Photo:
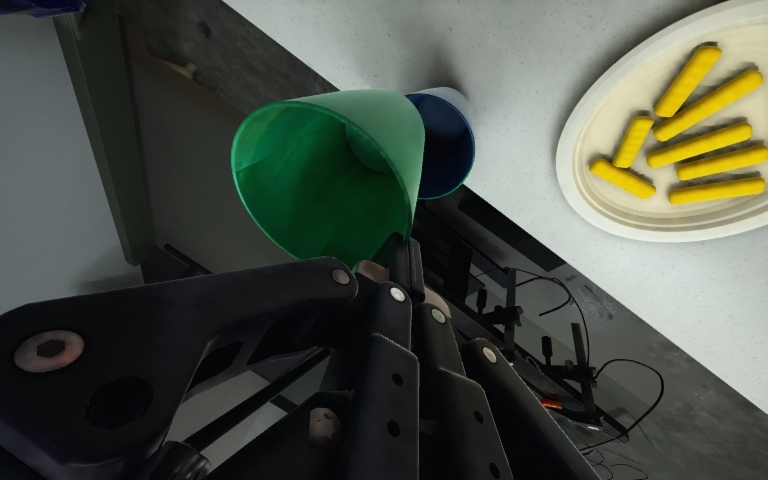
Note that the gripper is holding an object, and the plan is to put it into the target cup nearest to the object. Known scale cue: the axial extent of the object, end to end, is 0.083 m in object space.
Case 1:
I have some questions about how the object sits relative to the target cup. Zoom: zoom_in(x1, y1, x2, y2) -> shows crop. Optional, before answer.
zoom_in(220, 0, 570, 350)
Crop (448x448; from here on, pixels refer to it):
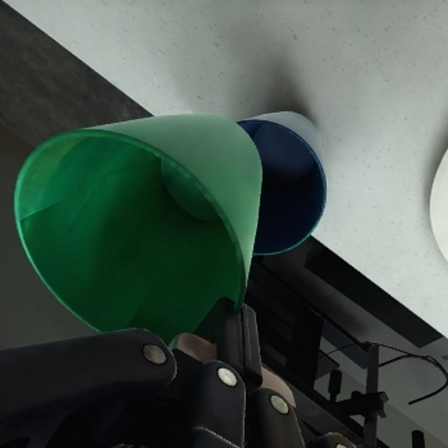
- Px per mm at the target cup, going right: 1.7
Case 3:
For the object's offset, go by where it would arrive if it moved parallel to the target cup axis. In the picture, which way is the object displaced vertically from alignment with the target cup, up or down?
Up
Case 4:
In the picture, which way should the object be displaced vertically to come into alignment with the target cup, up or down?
Down
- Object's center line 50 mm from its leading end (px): (166, 218)
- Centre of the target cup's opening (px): (254, 195)
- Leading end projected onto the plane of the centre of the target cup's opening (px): (231, 149)
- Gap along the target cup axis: 33 mm
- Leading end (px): (209, 171)
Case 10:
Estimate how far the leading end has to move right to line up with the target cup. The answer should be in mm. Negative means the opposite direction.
15
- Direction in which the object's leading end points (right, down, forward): [0.32, -0.61, 0.72]
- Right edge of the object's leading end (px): (262, 178)
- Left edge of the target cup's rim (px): (192, 185)
